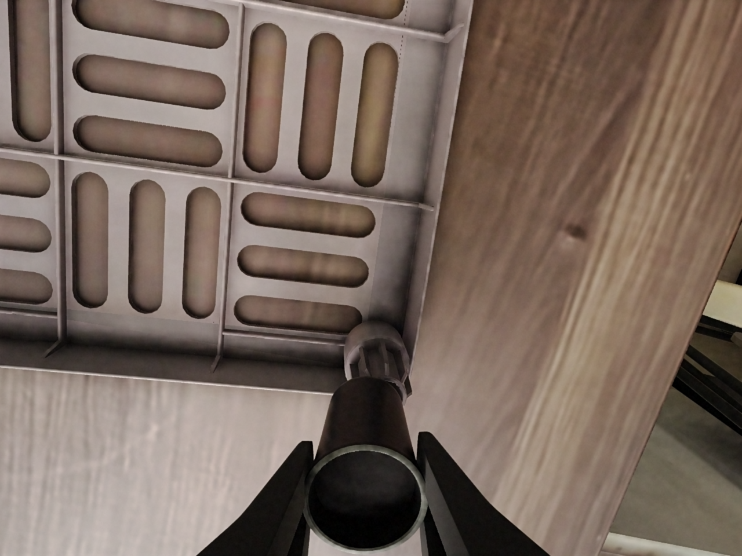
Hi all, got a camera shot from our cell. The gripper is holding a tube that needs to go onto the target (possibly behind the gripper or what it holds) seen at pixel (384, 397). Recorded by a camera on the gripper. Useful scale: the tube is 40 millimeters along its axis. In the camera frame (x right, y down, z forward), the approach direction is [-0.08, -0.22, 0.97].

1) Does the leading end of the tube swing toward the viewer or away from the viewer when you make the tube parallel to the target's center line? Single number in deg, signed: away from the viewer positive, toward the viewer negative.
-1
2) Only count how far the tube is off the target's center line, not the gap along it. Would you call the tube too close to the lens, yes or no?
No
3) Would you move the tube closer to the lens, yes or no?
Yes
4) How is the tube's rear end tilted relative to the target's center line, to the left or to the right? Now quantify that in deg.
Left, 4°
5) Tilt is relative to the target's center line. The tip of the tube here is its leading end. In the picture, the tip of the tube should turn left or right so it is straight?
left
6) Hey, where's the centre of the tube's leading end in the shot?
(366, 408)
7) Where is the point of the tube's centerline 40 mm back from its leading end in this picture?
(364, 501)
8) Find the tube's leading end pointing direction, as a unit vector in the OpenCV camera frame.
[0.00, -0.21, 0.98]
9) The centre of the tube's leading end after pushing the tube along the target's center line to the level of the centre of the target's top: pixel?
(365, 405)
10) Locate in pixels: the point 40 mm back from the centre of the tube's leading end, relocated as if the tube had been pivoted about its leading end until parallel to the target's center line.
(379, 502)
